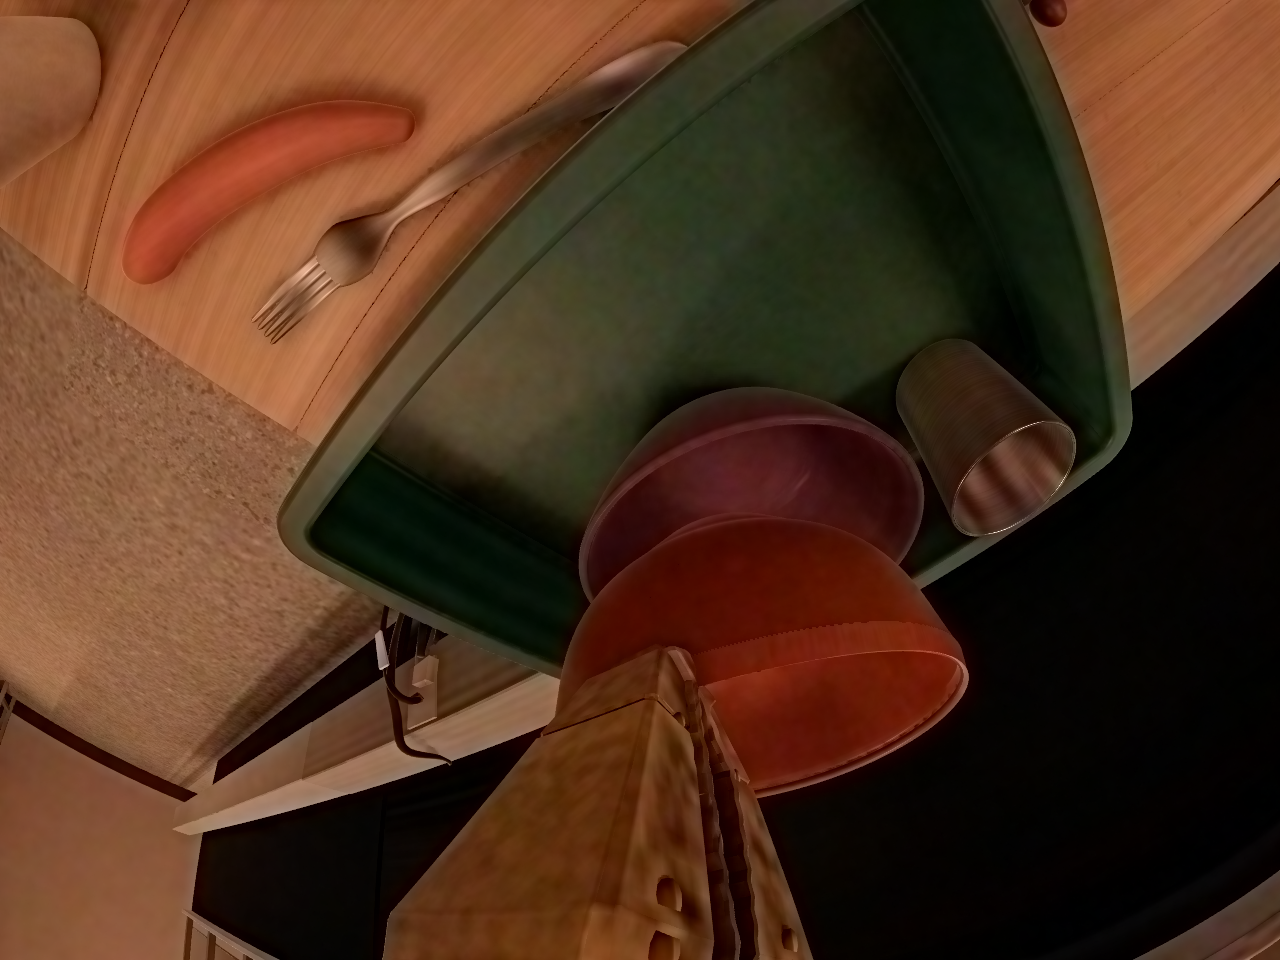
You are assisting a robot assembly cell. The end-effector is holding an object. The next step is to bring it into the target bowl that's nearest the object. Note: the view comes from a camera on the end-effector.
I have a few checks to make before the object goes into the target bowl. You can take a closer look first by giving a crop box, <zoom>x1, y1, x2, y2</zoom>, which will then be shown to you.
<zoom>270, 180, 1050, 960</zoom>
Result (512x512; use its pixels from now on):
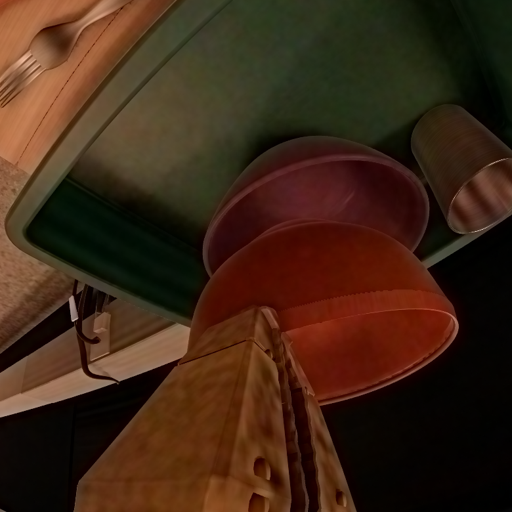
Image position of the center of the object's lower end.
(298, 251)
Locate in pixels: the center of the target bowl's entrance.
(321, 250)
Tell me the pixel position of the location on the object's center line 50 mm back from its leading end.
(315, 322)
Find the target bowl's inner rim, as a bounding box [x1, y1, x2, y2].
[208, 160, 425, 307]
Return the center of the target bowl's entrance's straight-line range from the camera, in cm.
24.6 cm
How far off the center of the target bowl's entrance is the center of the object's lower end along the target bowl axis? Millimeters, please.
7 mm
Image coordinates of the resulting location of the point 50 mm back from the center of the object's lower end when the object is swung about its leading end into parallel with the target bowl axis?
(315, 322)
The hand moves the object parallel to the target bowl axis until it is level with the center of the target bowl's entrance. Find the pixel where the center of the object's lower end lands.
(296, 243)
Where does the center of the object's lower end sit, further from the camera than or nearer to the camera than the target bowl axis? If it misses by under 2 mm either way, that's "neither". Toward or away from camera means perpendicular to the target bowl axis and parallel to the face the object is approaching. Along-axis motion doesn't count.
Nearer
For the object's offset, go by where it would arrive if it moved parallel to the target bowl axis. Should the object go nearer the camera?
No
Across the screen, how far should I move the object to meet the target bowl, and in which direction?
15 mm to the right
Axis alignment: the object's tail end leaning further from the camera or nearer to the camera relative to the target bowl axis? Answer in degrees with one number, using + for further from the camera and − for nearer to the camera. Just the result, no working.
1
